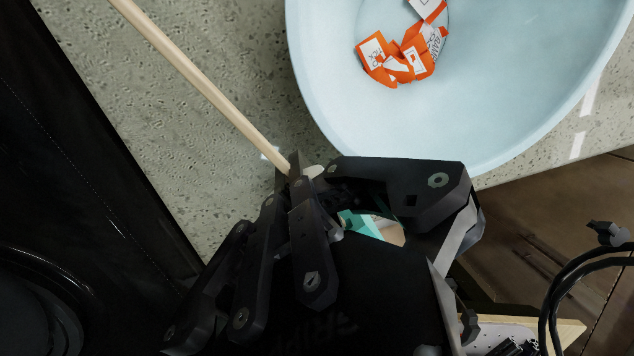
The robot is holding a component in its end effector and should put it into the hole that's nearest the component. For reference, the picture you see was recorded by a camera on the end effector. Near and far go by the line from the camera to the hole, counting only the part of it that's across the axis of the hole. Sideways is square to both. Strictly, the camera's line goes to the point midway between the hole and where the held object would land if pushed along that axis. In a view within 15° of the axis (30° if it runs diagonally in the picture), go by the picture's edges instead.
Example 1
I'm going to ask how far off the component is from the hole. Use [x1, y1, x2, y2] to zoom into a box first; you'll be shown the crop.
[290, 180, 390, 280]
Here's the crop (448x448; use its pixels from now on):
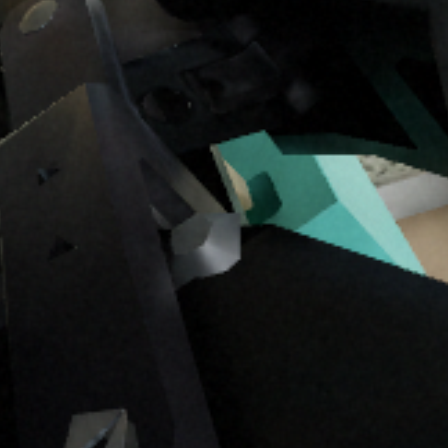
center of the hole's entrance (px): (248, 206)
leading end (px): (234, 203)
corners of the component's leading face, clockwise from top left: (214, 198), (246, 179), (255, 208), (222, 226)
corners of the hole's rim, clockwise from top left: (215, 204), (266, 168), (284, 207), (230, 246)
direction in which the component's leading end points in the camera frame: [0.57, 0.63, 0.53]
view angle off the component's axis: 46 deg
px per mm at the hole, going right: 6.2
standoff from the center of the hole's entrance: 0.8 mm
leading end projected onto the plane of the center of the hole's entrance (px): (237, 205)

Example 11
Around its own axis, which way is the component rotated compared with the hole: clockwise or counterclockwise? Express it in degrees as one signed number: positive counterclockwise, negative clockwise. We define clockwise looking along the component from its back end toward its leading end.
-6

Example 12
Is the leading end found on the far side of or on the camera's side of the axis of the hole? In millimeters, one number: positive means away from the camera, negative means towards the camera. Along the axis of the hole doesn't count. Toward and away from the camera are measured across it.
2.1
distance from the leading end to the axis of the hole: 2.4 mm
